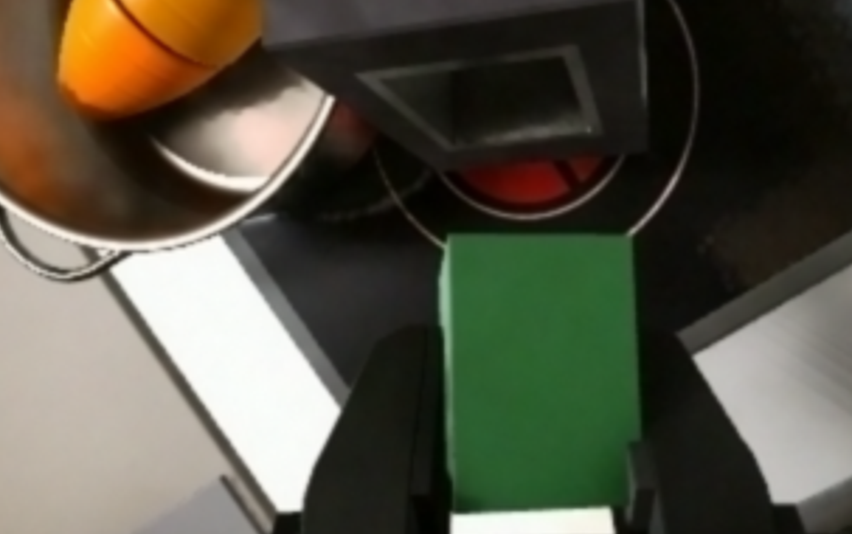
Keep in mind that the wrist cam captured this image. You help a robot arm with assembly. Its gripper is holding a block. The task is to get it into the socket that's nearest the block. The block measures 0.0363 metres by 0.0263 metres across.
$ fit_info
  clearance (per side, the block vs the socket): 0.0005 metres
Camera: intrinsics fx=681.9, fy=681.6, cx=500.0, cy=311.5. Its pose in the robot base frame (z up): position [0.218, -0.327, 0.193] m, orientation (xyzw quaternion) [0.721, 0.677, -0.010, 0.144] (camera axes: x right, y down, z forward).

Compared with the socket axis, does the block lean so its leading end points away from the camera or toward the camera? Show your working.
If it were straight, the block would be seen about 84° from end-on
It's seen about 79° from end-on
Its rear end leans 84 - 79 = 5° toward the camera, so its leading end points away from the camera
Answer: Away

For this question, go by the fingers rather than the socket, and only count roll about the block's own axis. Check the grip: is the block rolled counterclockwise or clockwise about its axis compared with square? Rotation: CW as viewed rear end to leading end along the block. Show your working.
Across its leading end, its midline runs from (442, 258) to (599, 258)
Square in the fingers, that would run from (443, 260) to (601, 256)
So it's rolled about 8° clockwise
Answer: Clockwise

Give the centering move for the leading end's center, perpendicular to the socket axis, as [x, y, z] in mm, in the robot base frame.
[0.0, -3.2, 0.0]

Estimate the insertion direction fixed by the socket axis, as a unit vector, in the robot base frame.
[-0.98, 0.00, -0.22]

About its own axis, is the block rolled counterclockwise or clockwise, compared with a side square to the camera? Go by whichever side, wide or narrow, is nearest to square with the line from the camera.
Clockwise

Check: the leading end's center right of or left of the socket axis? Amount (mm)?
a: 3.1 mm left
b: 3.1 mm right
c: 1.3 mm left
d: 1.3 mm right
b

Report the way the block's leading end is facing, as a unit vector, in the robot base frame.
[-0.96, -0.01, -0.29]

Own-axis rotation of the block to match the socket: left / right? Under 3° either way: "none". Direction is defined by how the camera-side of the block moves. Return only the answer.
Left

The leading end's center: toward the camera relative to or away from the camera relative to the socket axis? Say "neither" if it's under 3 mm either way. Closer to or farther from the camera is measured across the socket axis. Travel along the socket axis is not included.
neither

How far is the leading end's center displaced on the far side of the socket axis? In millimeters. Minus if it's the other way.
-0.7

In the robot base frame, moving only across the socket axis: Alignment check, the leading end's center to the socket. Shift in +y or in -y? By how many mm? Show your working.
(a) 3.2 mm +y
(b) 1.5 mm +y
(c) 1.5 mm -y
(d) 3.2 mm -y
Move right ≈ -3.1 mm, along [0.04, 0.98, -0.20]
Move away from the camera ≈ 0.7 mm, along [0.21, -0.20, -0.96]
y: -3.1 × 0.98 + 0.7 × -0.2 = -3.2 mm
Answer: d
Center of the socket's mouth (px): (498, 109)
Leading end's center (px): (522, 258)
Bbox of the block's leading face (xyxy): [439, 233, 632, 276]
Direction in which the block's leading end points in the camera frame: [-0.02, -0.99, 0.11]
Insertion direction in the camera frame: [-0.04, -1.00, 0.03]
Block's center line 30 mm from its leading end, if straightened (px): (528, 440)
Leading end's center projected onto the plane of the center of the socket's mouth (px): (516, 107)
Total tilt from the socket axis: 5°
